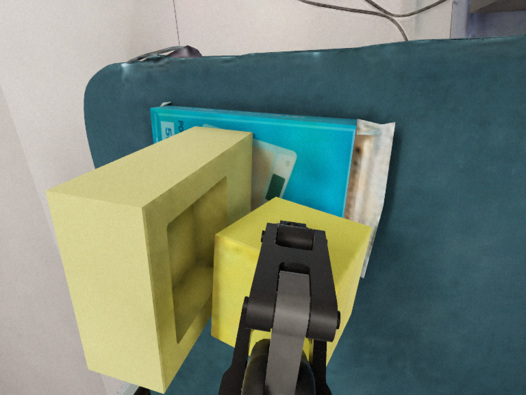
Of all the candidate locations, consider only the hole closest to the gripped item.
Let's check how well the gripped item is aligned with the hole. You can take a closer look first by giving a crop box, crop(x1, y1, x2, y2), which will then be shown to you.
crop(100, 95, 400, 395)
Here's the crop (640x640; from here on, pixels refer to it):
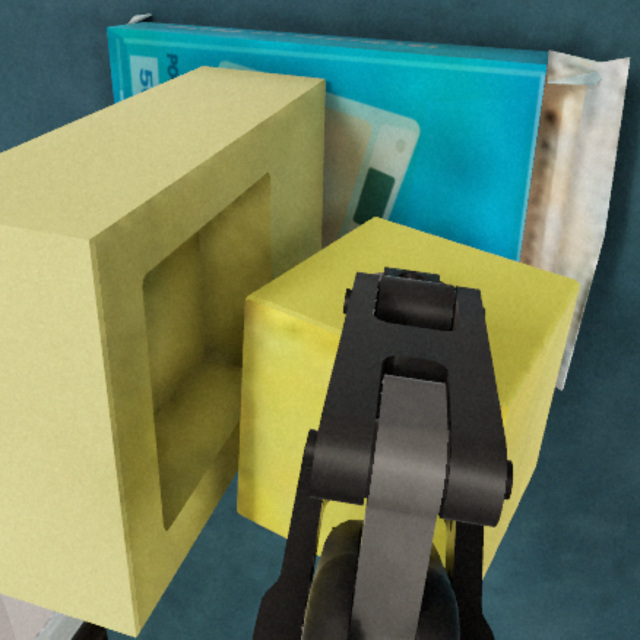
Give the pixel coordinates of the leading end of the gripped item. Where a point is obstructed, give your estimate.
[306, 353]
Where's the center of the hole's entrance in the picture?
[221, 336]
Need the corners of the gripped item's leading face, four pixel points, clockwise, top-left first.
[242, 296], [370, 213], [349, 392], [232, 512]
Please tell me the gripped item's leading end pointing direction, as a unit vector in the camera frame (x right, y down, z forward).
[-0.87, -0.27, 0.42]
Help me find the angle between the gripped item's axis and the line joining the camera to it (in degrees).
66 degrees
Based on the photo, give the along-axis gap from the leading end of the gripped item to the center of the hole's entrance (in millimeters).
15.7 mm
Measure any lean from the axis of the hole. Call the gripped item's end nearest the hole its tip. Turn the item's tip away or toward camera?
toward
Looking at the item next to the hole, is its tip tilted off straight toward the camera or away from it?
Its tip is tilted off away from the camera.
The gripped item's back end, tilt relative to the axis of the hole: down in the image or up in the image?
Down
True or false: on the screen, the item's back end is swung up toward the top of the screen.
False
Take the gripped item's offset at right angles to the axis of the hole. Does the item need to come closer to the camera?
Yes.
